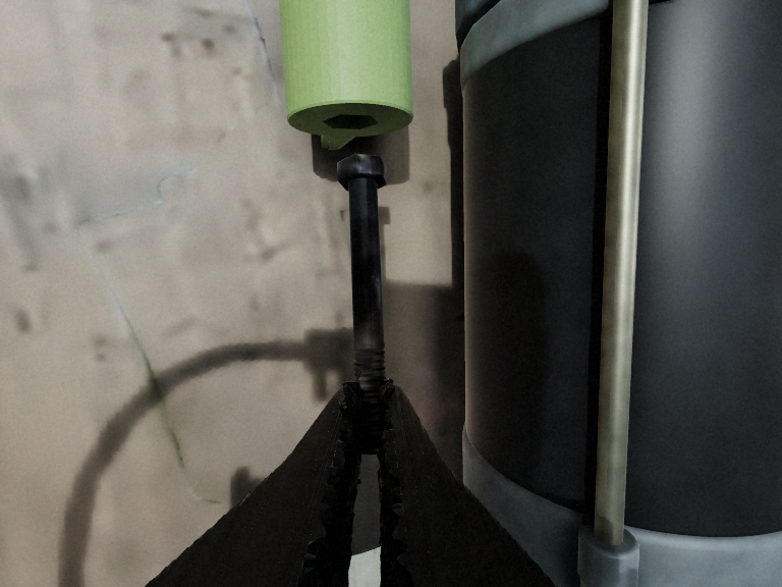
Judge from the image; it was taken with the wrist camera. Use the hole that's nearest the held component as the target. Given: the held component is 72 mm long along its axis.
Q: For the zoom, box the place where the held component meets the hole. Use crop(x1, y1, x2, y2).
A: crop(190, 30, 490, 330)
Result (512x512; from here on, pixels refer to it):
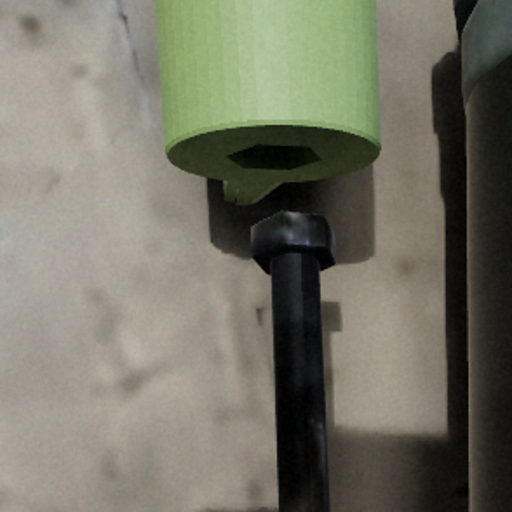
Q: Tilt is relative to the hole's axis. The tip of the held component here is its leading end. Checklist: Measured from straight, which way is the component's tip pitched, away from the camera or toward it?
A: The tip is pitched 16° away from the camera.
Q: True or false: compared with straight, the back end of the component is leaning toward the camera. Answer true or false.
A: true
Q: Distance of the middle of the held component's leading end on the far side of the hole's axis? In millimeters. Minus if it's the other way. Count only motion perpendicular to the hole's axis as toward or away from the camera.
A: 0.0
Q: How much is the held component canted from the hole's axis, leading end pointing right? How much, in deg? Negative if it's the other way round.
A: 1
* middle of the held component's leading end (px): (293, 229)
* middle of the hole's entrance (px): (274, 158)
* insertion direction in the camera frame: [-0.04, -0.99, -0.13]
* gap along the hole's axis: 10.5 mm
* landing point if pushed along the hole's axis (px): (290, 157)
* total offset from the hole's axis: 2.3 mm
